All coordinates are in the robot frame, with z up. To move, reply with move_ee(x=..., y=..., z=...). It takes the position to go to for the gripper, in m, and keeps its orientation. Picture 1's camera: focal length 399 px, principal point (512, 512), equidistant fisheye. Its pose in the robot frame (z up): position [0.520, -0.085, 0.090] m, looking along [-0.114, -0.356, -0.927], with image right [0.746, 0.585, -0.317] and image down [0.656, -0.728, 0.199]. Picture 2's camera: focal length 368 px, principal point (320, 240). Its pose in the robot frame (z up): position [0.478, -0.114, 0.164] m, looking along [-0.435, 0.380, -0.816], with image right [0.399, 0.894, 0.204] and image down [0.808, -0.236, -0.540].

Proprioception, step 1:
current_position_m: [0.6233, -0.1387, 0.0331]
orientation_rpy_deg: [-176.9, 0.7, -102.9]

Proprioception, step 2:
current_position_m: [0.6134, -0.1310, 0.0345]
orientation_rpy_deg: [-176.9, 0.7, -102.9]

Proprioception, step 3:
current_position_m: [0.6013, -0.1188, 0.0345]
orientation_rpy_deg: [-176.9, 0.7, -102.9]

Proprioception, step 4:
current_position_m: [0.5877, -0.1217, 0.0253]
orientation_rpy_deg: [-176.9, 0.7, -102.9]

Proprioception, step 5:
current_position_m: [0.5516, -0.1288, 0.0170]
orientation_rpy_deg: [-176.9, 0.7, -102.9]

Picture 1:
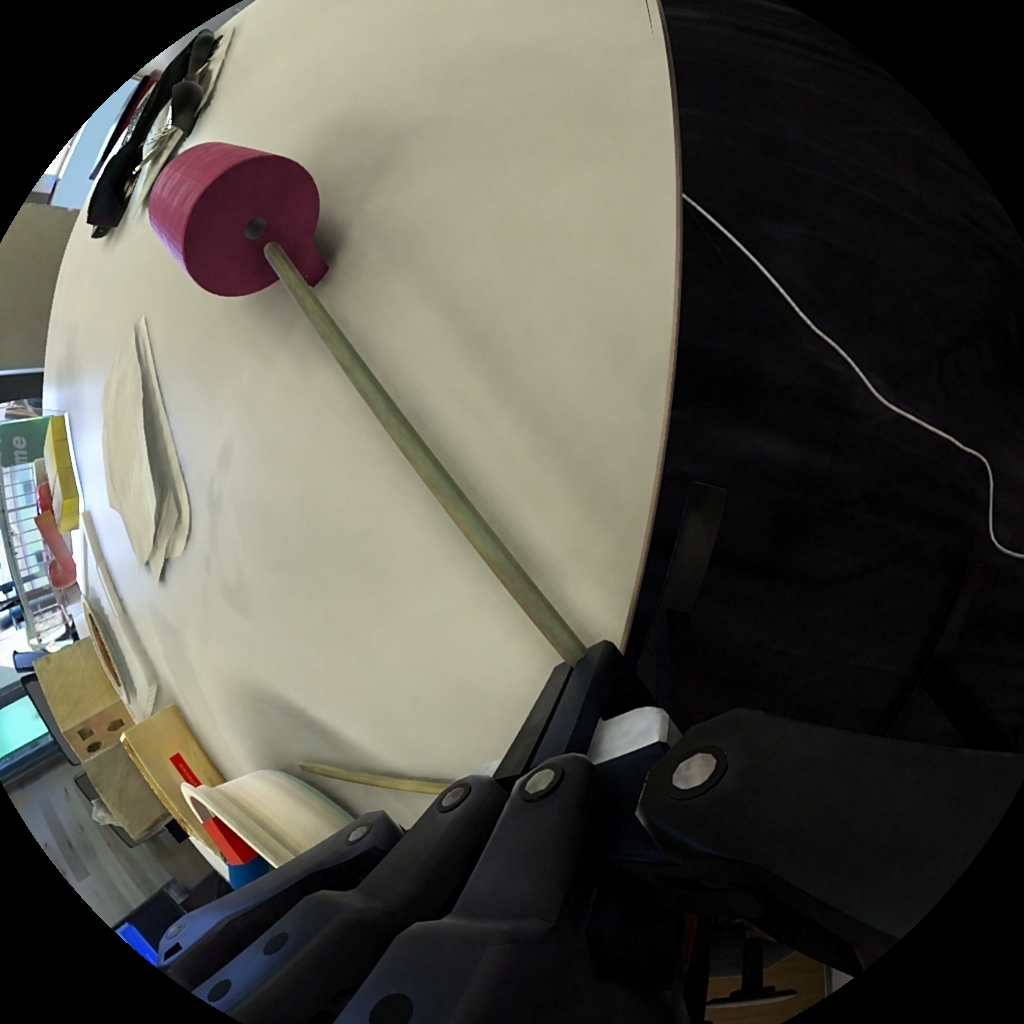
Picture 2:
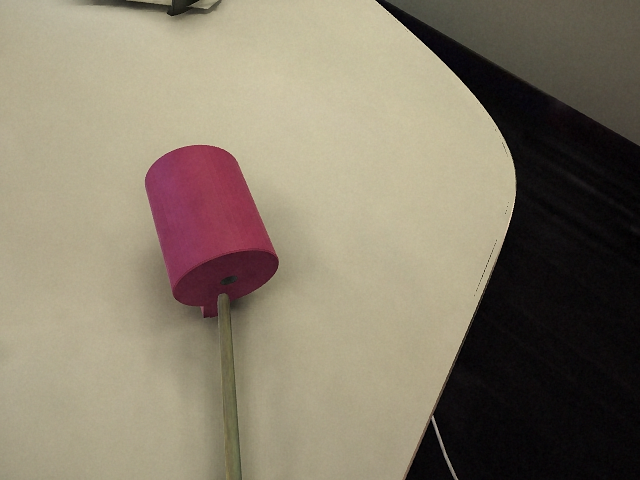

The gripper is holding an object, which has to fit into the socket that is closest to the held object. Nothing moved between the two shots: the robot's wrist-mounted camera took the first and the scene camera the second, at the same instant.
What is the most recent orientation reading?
[-176.9, 0.7, -102.9]
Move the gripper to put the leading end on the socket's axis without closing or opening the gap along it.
move_ee(x=0.5516, y=-0.1258, z=0.0229)
